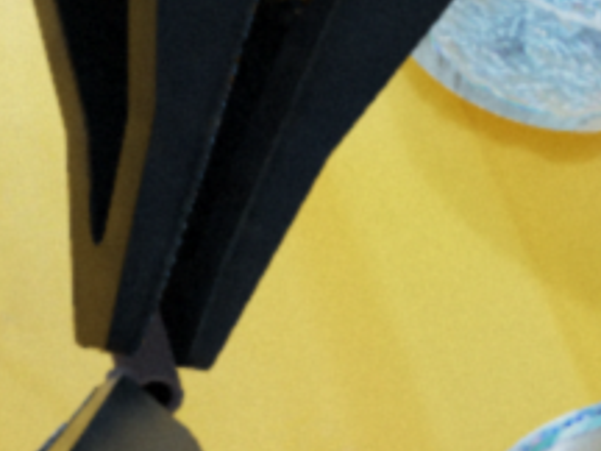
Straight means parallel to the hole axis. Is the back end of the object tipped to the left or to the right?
left

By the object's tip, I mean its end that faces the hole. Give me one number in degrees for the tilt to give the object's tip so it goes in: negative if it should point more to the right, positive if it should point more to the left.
+10°

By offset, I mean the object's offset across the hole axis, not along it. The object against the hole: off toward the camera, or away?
toward the camera

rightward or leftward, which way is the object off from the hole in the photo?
leftward

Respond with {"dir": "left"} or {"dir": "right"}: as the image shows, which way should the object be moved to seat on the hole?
{"dir": "right"}
